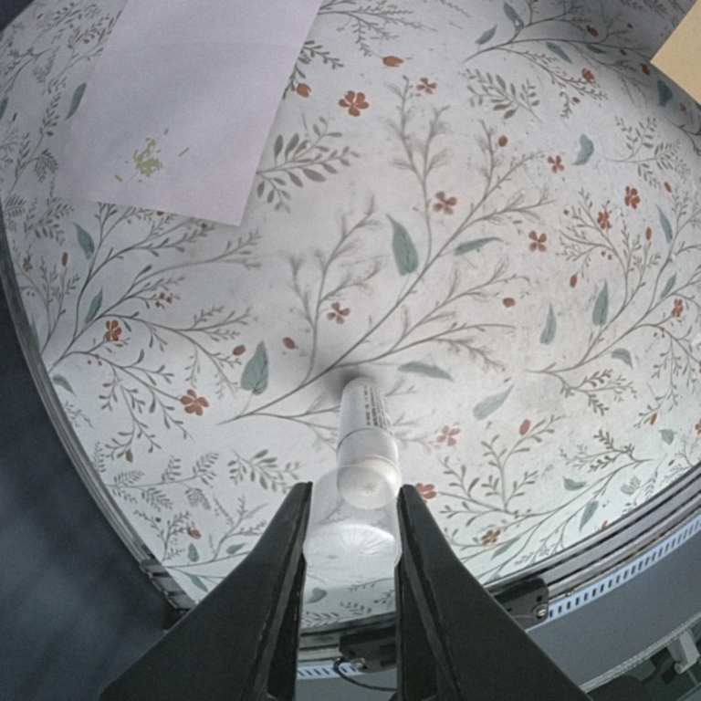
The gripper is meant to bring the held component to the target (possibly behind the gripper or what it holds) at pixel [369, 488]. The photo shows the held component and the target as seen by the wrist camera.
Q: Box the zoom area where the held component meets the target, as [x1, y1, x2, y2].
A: [240, 380, 420, 560]
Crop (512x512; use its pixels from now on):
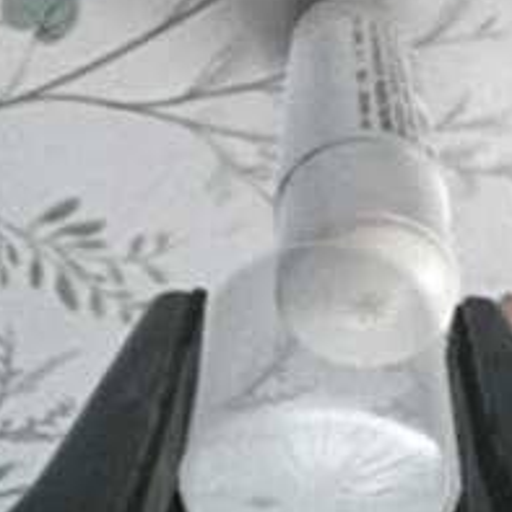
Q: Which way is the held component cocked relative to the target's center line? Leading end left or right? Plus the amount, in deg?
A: Right, 0.2°
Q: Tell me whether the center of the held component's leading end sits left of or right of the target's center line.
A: Left
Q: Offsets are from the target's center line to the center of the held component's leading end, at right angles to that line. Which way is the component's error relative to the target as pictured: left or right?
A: Left
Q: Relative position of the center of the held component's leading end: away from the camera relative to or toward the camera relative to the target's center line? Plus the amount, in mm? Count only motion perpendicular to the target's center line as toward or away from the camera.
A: Toward, 5.0 mm
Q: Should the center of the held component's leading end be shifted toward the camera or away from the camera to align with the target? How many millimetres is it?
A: Away, 5.0 mm
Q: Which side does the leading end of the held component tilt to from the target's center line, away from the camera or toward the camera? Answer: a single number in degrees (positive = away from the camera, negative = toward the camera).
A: 1.1
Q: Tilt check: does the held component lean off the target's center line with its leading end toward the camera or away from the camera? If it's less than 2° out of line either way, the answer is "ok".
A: ok
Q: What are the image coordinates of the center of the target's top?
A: (368, 308)
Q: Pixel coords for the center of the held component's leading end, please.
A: (321, 339)
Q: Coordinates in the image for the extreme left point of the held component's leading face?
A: (203, 340)
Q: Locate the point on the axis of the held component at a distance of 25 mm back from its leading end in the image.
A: (319, 495)
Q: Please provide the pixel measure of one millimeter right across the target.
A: 8.2
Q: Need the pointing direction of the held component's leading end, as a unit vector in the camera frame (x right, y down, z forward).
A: [0.01, -0.21, 0.98]
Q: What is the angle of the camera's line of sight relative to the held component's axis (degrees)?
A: 36.0°
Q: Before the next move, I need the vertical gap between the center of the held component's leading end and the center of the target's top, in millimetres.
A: 12.6 mm
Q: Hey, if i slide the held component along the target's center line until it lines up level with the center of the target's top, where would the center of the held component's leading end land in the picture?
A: (322, 277)
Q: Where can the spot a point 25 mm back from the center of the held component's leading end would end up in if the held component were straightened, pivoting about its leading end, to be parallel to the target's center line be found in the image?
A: (320, 499)
